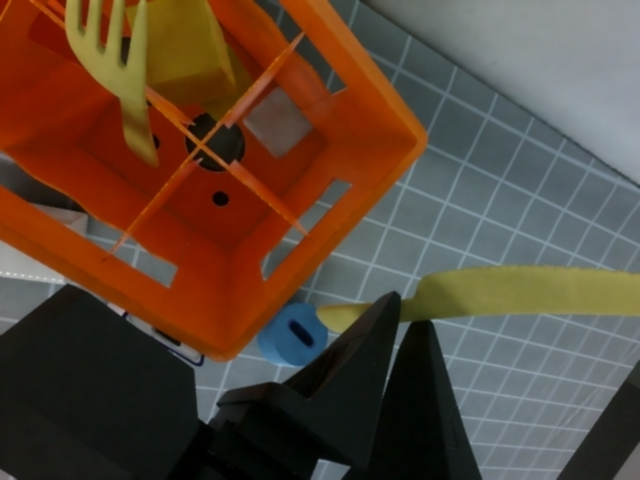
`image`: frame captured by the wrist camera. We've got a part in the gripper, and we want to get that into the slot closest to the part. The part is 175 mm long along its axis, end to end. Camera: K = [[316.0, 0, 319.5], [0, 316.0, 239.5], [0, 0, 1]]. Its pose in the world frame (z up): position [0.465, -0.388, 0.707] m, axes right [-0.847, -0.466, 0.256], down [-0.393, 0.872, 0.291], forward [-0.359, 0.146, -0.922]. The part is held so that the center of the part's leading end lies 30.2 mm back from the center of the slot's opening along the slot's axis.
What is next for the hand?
Swing the part's rear end 4 deg away from the camera, pivoting on its leading end. Move the part 6.7 mm down in the image and 2.2 mm toward the camera. Then slide it straight in.
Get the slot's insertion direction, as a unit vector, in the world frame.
[0.00, 0.61, -0.79]
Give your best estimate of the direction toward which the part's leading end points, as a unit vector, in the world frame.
[-0.05, 0.57, -0.82]
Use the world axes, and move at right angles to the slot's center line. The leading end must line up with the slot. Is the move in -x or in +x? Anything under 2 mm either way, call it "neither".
neither
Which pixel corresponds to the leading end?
x=322, y=320
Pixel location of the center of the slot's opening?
x=301, y=333
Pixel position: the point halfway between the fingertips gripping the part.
x=410, y=309
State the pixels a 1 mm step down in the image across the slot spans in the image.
1.4
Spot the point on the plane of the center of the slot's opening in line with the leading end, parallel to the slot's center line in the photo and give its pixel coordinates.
x=303, y=324
